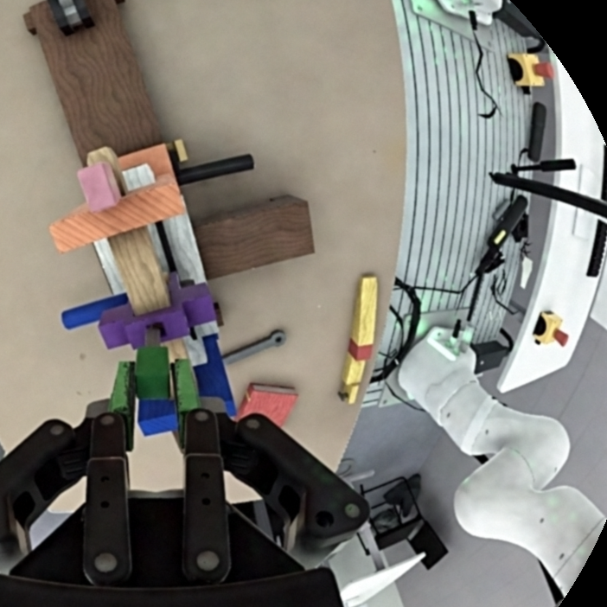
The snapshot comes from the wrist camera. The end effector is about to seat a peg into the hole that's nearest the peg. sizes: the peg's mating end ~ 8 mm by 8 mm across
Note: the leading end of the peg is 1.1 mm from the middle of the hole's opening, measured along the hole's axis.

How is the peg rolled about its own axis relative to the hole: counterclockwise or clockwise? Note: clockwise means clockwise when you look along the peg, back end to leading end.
clockwise
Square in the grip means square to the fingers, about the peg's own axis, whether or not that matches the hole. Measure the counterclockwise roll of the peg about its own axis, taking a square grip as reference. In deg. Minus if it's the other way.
1
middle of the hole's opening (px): (156, 330)
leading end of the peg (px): (153, 331)
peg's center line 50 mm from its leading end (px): (152, 385)
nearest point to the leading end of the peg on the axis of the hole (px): (156, 331)
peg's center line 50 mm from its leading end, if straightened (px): (152, 385)
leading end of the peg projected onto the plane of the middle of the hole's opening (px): (153, 330)
